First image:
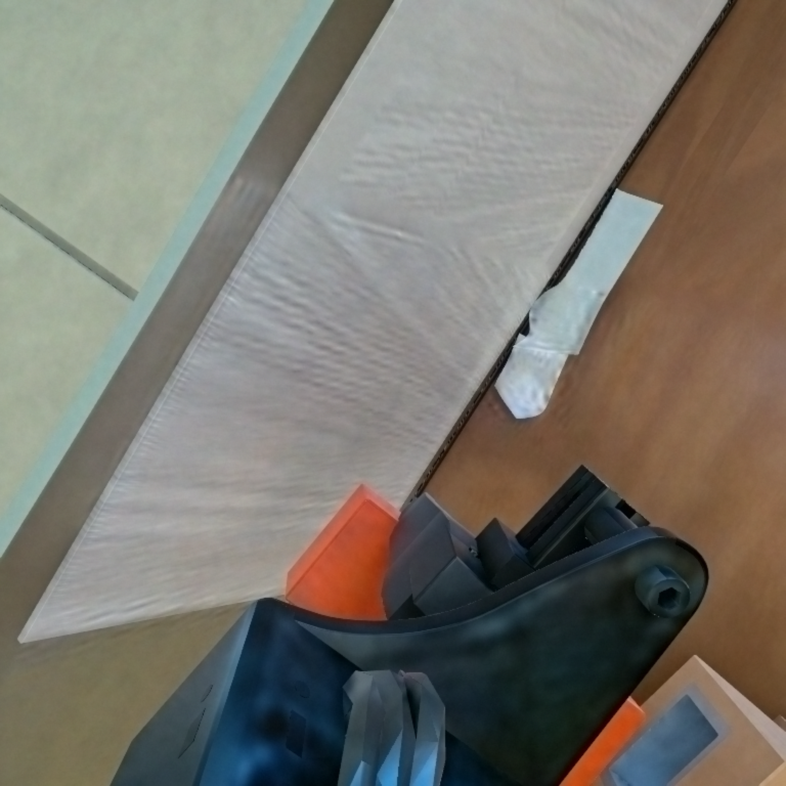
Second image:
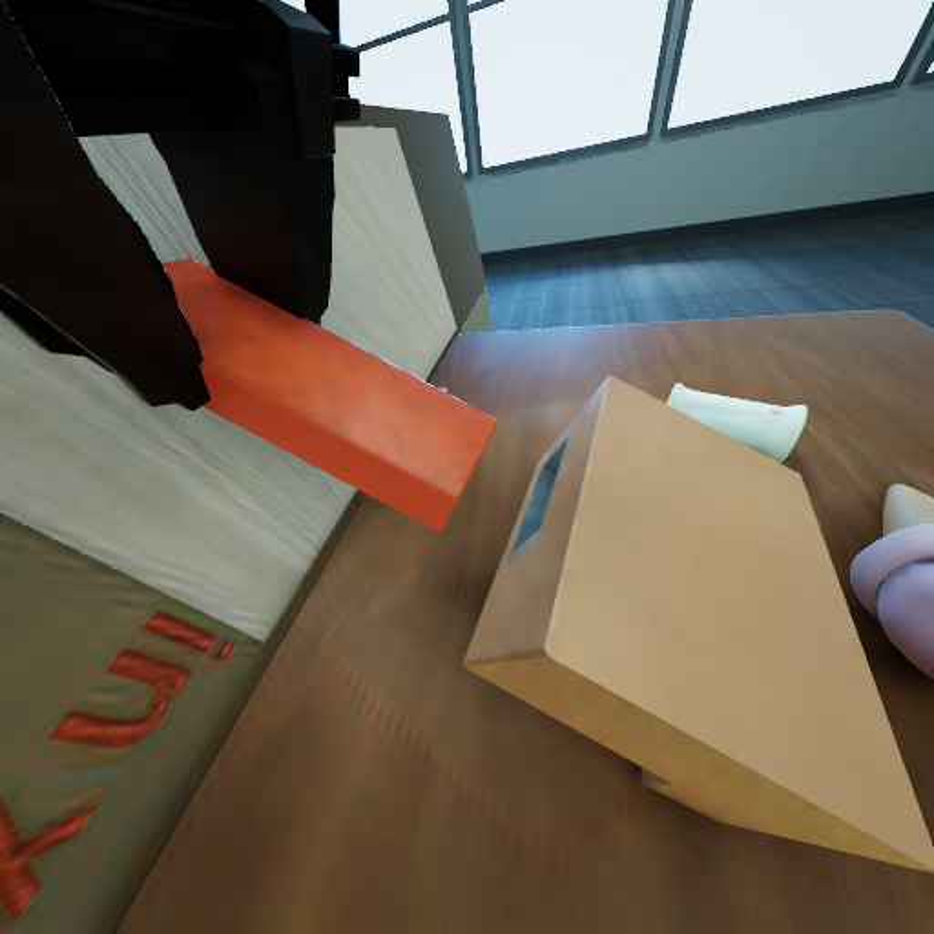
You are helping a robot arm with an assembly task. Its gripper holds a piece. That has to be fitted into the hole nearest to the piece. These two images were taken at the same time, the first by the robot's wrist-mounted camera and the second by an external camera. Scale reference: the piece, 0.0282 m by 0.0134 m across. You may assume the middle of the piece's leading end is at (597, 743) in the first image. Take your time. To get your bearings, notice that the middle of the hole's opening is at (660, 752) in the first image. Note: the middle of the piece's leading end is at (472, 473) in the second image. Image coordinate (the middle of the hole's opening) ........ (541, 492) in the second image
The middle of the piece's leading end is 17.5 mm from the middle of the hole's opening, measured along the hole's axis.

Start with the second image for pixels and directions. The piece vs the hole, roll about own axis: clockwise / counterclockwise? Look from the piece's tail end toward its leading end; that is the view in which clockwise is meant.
counterclockwise

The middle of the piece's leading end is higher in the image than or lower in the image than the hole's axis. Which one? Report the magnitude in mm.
lower, 3.9 mm

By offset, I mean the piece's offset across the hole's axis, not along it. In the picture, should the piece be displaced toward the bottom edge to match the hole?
No

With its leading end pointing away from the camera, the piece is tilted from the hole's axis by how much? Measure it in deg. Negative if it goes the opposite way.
1

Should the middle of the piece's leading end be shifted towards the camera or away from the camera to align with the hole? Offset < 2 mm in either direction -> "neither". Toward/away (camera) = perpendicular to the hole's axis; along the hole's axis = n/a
away

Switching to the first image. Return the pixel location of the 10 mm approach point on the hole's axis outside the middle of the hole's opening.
(633, 731)

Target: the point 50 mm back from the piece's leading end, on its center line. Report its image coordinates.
(447, 630)

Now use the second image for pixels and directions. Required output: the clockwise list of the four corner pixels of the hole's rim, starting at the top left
(568, 436), (539, 528), (511, 552), (542, 467)

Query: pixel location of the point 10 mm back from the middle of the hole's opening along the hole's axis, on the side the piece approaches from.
(506, 473)

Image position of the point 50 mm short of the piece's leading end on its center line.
(281, 372)

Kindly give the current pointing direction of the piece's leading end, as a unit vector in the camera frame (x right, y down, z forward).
[0.88, 0.47, -0.01]

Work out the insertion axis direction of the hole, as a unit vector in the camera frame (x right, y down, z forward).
[0.88, 0.47, -0.03]

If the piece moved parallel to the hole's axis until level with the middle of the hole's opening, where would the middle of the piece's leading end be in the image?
(539, 509)

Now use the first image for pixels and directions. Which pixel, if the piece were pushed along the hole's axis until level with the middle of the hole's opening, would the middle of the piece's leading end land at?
(645, 781)

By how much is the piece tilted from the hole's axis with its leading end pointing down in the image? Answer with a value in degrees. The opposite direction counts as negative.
-1

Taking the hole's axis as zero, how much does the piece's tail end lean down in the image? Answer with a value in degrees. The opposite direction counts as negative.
1
